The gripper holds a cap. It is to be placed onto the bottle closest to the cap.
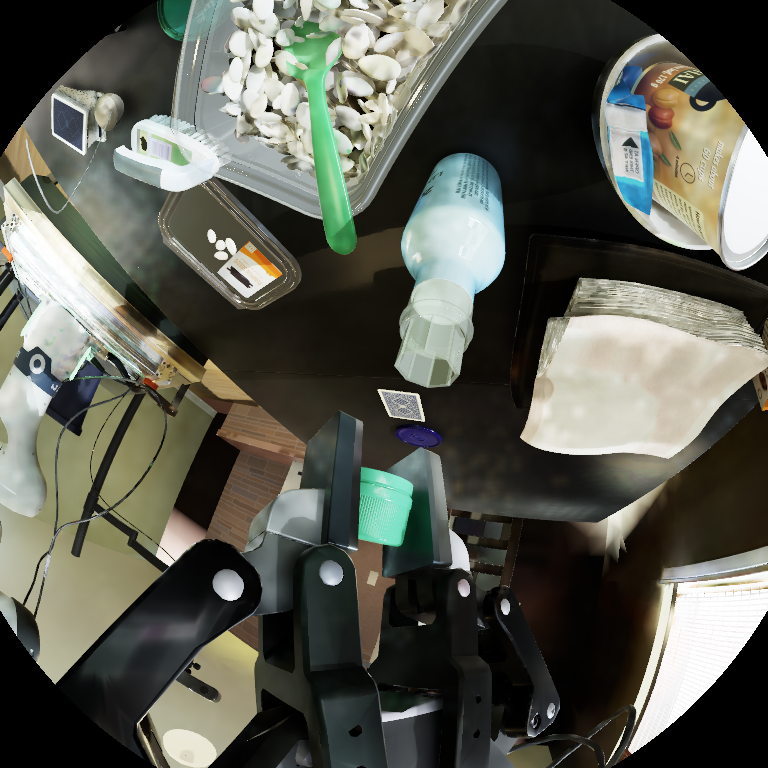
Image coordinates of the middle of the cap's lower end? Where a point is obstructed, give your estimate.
(371, 478)
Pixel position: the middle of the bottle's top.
(426, 370)
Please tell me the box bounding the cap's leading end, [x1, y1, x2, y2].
[330, 464, 413, 489]
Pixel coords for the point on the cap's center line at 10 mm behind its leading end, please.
(364, 510)
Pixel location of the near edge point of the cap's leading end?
(372, 468)
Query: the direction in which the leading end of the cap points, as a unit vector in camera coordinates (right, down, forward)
[0.20, -0.84, 0.50]
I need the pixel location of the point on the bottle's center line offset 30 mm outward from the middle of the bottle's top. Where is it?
(403, 460)
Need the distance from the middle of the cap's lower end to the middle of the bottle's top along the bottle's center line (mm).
34.7 mm
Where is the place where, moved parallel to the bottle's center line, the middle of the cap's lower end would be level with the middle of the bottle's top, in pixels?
(400, 381)
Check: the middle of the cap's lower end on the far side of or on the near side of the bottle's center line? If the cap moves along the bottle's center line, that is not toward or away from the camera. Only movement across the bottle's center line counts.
Far side
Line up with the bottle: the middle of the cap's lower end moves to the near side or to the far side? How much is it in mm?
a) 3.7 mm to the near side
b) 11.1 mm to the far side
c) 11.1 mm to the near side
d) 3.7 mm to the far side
c
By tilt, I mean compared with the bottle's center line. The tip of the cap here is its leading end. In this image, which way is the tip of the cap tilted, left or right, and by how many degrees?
Left, 4 degrees
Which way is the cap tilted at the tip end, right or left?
Left
